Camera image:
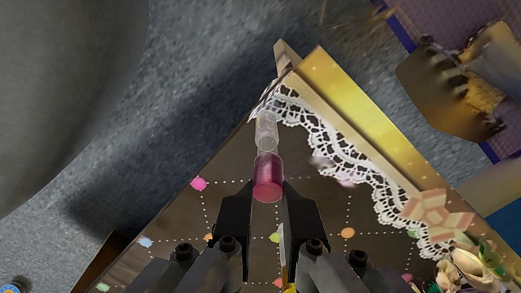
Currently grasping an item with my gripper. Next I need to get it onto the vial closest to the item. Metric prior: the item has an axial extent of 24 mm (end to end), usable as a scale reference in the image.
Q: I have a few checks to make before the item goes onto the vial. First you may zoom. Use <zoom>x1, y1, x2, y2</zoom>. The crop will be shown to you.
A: <zoom>210, 120, 310, 220</zoom>
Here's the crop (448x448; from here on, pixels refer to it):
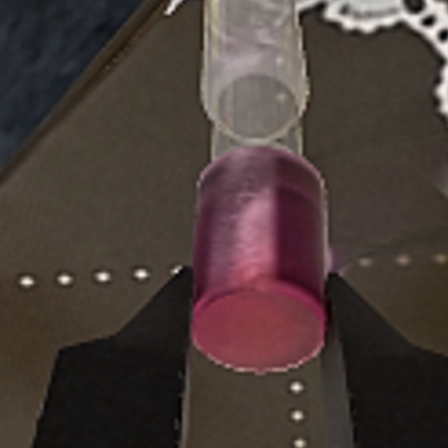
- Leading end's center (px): [261, 192]
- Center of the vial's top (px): [258, 180]
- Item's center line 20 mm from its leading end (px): [258, 310]
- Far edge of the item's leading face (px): [263, 237]
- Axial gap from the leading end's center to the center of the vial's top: 0.32 cm
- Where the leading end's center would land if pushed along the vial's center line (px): [260, 181]
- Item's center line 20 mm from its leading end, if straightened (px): [263, 277]

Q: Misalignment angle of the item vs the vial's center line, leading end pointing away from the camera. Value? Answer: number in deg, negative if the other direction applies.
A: -15

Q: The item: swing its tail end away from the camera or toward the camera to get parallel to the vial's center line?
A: Toward

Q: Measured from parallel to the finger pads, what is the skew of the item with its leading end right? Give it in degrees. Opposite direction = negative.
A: 1

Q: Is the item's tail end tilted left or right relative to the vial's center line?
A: Left

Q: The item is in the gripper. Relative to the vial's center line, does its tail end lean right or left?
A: Left
